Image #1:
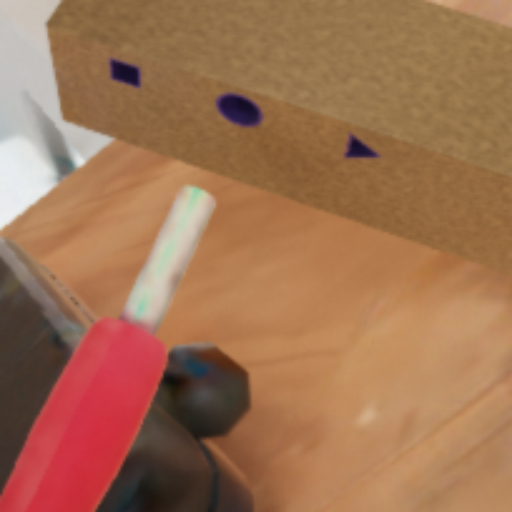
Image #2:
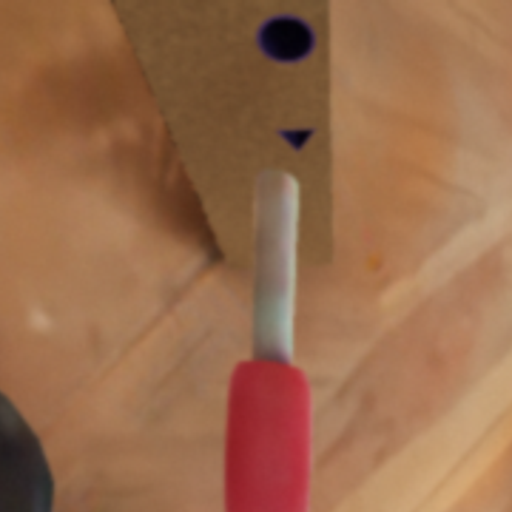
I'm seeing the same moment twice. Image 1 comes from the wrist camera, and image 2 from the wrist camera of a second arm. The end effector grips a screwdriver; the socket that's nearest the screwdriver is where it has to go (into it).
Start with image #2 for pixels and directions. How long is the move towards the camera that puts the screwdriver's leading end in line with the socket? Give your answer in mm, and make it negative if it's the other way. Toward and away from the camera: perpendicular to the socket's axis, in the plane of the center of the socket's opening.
-0.6

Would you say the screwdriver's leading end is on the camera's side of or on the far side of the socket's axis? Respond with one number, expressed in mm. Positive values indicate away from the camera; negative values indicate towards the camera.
-0.6
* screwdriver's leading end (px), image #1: (198, 195)
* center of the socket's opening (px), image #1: (239, 110)
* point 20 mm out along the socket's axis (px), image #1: (203, 185)
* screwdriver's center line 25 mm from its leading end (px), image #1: (145, 305)
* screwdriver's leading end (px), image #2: (276, 181)
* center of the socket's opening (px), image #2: (286, 40)
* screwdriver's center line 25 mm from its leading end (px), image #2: (272, 335)
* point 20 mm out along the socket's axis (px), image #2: (297, 180)
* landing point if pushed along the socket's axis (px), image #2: (264, 37)
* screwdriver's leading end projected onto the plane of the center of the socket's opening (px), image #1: (235, 119)

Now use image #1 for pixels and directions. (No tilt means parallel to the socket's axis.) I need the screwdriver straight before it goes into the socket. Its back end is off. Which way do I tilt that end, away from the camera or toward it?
Toward the camera.
